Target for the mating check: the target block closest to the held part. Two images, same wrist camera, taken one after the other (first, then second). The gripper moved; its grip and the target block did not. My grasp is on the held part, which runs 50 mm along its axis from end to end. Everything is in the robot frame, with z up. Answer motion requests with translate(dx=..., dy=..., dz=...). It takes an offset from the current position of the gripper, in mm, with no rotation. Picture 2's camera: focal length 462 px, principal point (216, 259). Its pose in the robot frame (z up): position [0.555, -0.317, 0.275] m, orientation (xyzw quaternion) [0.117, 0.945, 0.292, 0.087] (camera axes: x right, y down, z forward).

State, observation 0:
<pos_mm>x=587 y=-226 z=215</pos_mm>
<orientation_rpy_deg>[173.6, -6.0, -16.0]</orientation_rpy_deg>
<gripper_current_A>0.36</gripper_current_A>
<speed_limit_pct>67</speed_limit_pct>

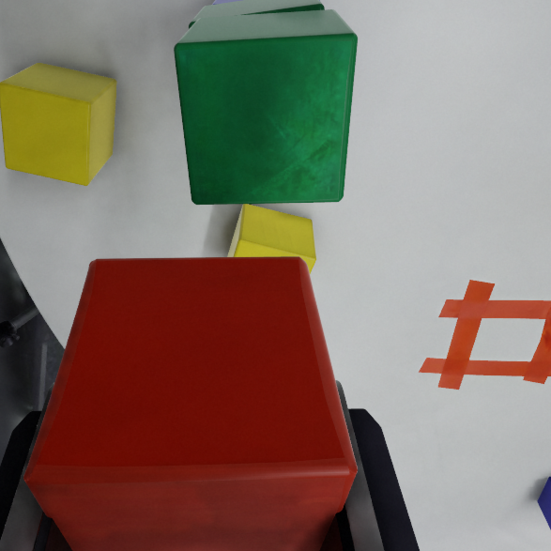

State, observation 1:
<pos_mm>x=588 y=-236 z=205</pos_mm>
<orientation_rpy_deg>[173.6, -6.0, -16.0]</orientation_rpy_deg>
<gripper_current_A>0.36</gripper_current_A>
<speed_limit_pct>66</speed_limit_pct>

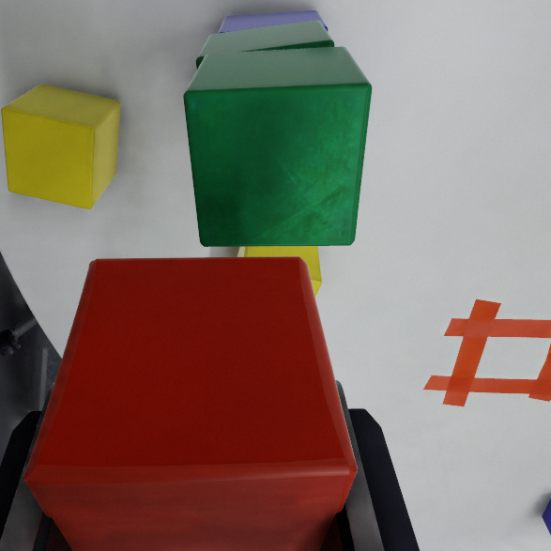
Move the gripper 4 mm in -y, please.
translate(dx=0, dy=-4, dz=0)

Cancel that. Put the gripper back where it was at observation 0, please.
translate(dx=-1, dy=10, dz=10)
